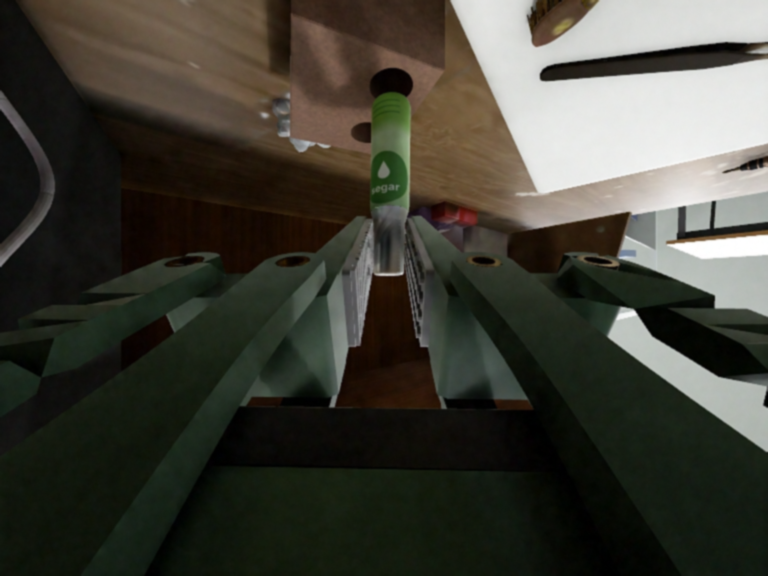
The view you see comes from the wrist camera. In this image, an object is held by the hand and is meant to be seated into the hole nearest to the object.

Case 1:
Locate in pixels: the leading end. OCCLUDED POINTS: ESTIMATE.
(390, 105)
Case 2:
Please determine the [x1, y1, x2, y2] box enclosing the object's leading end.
[371, 90, 410, 119]
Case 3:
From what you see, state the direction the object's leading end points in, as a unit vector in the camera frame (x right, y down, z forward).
[0.00, -1.00, 0.02]
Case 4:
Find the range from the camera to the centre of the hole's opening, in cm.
15.5 cm
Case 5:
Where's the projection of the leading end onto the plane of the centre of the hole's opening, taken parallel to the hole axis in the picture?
(390, 91)
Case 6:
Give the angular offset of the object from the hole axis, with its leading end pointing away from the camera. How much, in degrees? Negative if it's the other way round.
1
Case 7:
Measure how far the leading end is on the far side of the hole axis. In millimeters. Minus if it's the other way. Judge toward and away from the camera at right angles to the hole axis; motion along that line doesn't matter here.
3
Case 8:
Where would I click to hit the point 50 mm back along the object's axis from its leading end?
(391, 206)
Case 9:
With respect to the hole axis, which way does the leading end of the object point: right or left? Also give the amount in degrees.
0°
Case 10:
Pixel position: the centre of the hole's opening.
(391, 86)
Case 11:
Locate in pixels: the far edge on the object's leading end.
(390, 119)
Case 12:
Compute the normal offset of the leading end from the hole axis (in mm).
3 mm
